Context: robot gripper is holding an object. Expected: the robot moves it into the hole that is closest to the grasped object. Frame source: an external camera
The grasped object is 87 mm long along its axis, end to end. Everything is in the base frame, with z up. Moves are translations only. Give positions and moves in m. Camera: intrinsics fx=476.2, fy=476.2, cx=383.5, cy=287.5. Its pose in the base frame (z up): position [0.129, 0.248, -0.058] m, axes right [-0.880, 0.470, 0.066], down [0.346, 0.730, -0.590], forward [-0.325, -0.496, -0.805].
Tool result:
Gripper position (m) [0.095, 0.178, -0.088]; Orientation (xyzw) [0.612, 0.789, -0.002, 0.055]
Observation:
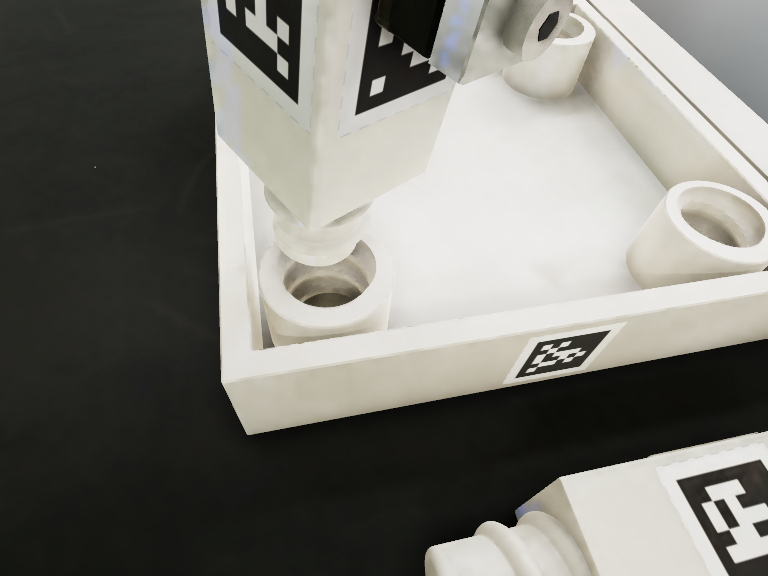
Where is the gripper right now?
[0.095, 0.178, -0.088]
